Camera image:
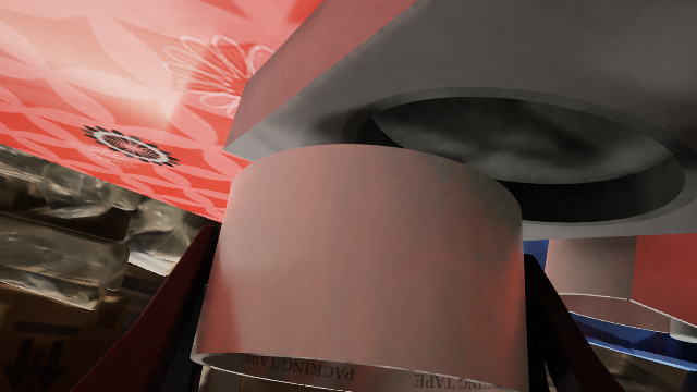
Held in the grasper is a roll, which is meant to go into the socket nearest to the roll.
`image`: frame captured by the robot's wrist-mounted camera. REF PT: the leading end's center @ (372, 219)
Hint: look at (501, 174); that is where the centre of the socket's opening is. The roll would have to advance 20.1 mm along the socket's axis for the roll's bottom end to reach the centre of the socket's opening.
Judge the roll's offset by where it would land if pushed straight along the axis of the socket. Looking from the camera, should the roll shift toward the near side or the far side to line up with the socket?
Near side
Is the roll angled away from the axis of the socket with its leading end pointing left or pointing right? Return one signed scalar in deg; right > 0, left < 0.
-9
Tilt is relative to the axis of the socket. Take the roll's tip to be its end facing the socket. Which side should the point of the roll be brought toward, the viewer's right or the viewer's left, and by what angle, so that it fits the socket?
The viewer's right, 9°
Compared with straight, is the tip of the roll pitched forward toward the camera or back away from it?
The tip is pitched back away from the camera.
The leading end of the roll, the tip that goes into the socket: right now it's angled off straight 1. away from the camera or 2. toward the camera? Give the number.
1
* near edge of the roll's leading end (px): (362, 144)
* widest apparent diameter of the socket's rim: 332 px
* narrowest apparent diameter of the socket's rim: 119 px
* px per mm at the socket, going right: 3.6
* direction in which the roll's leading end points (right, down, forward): [0.11, -0.90, 0.43]
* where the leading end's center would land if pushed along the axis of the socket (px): (387, 156)
